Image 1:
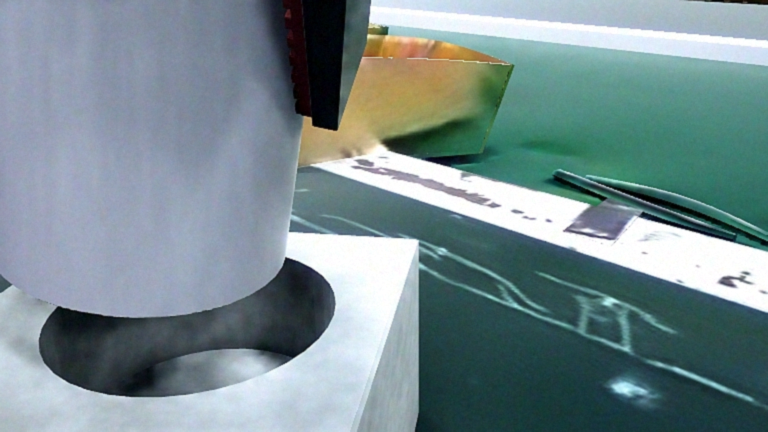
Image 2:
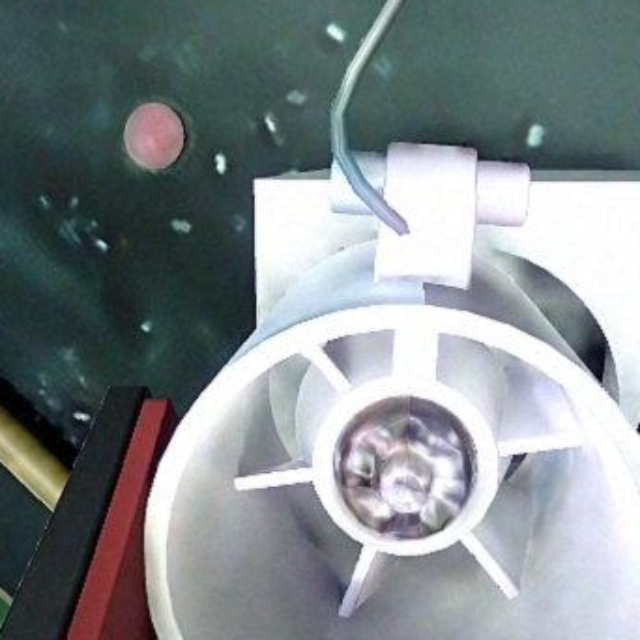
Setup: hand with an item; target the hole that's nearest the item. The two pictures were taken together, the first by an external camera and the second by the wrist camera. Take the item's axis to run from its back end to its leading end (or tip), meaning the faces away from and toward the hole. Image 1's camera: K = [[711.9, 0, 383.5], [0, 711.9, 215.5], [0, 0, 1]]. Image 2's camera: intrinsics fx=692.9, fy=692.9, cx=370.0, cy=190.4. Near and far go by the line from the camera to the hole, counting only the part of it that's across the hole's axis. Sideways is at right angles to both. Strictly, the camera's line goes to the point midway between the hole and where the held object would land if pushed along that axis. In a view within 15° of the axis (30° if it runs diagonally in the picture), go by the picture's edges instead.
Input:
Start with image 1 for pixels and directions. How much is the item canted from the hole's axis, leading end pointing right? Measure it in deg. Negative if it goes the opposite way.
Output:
-9
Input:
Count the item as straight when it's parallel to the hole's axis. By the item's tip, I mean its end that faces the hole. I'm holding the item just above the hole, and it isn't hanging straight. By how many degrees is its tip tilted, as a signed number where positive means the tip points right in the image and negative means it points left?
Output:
-9°
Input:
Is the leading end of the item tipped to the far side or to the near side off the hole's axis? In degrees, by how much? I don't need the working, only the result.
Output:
far side, 5 degrees
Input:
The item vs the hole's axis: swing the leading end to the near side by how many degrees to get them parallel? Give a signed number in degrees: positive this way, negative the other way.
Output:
5
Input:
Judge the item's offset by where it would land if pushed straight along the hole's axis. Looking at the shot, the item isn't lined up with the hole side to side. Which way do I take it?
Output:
Right
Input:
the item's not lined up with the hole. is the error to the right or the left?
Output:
to the left
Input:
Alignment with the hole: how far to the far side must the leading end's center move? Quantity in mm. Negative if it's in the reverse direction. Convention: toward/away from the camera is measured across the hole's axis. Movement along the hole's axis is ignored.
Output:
-8
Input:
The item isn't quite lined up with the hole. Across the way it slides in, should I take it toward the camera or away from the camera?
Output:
toward
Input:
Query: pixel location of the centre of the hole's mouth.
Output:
[193, 310]
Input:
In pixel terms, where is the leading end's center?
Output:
[147, 242]
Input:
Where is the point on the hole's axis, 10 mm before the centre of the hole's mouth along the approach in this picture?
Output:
[187, 265]
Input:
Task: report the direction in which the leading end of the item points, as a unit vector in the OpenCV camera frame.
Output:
[-0.16, 0.90, 0.40]
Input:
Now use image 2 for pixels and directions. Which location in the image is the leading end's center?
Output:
[405, 386]
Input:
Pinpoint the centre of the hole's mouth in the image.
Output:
[467, 388]
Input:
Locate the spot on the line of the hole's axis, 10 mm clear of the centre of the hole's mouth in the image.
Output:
[462, 406]
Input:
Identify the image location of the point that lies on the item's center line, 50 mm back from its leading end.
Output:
[404, 542]
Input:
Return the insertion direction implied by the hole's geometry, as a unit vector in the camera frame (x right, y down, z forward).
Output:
[0.23, -0.07, 0.97]
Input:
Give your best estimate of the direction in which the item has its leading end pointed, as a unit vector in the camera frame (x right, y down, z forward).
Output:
[0.05, -0.07, 1.00]
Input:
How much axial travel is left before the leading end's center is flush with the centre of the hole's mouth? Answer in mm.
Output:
13 mm
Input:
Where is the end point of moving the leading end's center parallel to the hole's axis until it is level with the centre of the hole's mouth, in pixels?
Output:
[417, 364]
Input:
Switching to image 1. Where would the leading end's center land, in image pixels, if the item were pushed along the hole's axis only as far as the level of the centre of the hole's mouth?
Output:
[156, 297]
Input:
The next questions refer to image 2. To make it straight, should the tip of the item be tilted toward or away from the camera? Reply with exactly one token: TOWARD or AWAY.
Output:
TOWARD
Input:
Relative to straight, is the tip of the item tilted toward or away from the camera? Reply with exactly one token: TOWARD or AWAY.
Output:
AWAY
